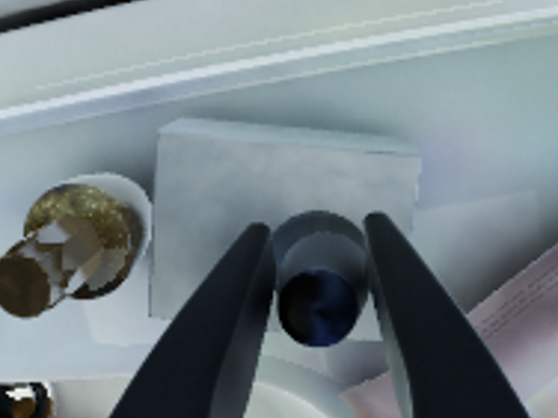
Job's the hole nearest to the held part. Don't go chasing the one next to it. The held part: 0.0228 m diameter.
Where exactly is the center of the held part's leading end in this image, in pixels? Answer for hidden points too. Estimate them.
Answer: (326, 277)
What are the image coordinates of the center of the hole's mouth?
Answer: (318, 262)
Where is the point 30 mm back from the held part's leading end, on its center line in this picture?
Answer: (318, 303)
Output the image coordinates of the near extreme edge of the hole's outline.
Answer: (321, 210)
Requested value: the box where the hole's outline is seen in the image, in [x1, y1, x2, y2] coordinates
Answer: [265, 210, 371, 312]
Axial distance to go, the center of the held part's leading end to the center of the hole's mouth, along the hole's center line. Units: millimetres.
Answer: Can't tell exactly at this size: probably 0 to 16 mm. A closer look would settle it.
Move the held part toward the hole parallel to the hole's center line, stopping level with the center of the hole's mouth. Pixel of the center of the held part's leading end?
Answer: (326, 270)
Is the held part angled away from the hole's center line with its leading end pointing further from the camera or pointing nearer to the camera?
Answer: Further
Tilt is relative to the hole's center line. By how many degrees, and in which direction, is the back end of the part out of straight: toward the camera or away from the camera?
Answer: 7.6°, toward the camera
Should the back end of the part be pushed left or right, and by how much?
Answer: Right, 2.5°
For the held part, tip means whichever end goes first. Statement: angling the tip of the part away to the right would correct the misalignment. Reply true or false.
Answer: false
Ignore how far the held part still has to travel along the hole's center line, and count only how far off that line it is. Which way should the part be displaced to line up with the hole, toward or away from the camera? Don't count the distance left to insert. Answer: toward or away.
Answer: toward
